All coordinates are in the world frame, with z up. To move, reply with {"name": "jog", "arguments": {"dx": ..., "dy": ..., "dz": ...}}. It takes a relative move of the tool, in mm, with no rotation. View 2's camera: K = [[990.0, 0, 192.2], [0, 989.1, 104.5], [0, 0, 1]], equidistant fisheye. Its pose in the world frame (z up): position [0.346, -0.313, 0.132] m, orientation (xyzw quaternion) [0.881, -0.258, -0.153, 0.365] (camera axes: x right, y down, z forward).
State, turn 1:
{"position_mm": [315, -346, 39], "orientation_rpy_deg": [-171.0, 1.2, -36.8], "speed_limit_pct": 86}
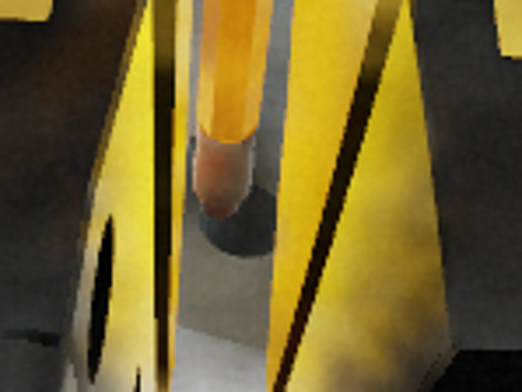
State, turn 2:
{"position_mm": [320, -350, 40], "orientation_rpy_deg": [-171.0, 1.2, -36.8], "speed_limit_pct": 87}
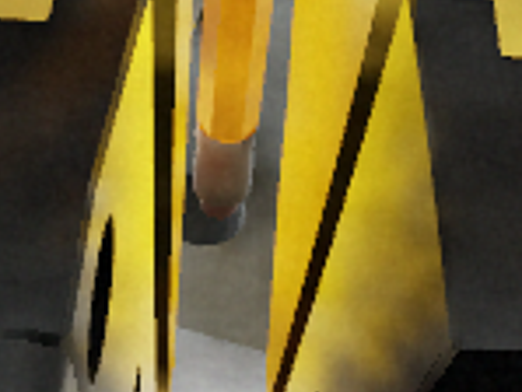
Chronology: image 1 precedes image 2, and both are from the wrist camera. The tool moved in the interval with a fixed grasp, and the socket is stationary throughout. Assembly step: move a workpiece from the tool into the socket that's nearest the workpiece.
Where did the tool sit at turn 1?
[315, -346, 39]
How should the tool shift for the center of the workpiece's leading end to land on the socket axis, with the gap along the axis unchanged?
{"name": "jog", "arguments": {"dx": -2, "dy": 2, "dz": 1}}
